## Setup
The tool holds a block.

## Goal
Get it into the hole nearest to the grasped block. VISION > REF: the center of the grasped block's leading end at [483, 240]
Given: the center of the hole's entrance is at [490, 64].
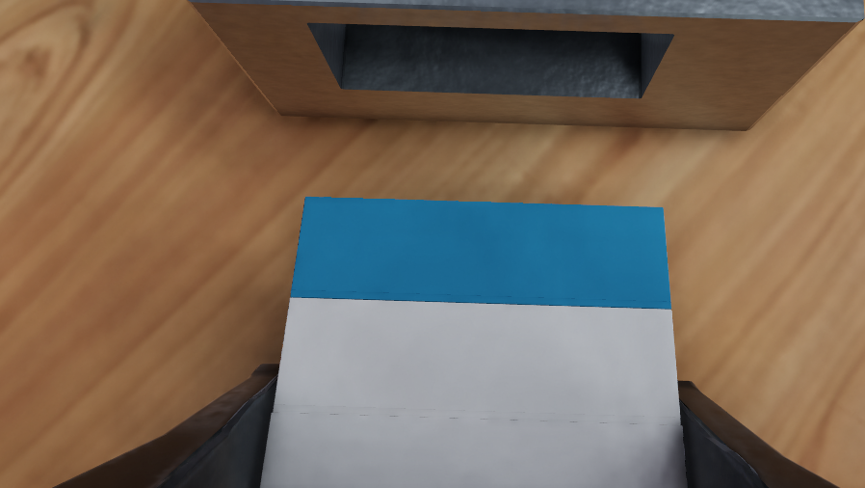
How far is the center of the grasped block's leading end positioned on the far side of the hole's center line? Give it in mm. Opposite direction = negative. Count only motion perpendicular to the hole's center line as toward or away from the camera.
4.2

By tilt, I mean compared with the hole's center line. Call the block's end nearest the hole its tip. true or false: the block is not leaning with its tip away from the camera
false

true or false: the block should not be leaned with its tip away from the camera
true

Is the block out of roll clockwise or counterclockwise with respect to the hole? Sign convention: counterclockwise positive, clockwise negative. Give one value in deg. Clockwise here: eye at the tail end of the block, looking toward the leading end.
-0.4
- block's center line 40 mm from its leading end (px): [476, 451]
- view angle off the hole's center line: 68.0°
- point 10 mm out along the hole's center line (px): [488, 112]
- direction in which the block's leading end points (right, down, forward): [0.03, -0.89, 0.46]
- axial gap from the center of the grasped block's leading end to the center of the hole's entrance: 34.6 mm
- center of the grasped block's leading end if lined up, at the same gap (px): [483, 236]
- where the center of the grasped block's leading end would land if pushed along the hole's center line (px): [489, 72]
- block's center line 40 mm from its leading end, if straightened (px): [475, 454]
